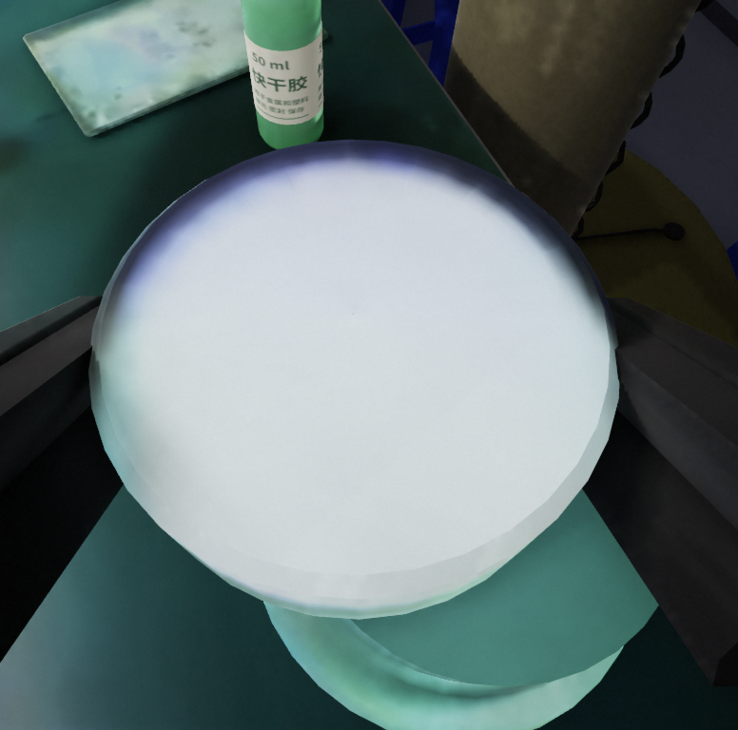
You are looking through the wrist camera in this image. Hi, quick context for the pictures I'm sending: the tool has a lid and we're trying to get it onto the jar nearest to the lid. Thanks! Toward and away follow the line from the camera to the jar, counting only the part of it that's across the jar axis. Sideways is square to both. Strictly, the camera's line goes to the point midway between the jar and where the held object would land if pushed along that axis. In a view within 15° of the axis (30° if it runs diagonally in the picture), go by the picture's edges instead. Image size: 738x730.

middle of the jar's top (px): [483, 463]
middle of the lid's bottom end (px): [353, 385]
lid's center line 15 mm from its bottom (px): [353, 334]
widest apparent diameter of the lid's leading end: 439 px
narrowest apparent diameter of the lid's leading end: 395 px
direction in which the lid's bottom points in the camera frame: [0.01, 0.48, 0.88]
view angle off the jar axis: 22°
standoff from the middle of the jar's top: 5 mm
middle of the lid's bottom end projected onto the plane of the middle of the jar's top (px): [352, 398]
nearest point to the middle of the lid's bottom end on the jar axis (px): [491, 453]
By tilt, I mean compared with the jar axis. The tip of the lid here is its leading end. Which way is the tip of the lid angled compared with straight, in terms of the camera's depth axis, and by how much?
Toward the camera, 2°
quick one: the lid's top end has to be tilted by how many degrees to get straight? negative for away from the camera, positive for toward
+2°
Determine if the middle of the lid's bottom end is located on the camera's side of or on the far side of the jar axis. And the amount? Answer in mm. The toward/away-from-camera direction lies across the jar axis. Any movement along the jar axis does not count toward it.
far side, 3 mm
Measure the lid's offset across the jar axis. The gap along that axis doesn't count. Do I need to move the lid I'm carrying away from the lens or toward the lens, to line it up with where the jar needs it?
I need to move it toward the lens.
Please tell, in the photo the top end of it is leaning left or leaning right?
left
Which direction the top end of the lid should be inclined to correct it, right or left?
It should be inclined to the right.
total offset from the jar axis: 23 mm
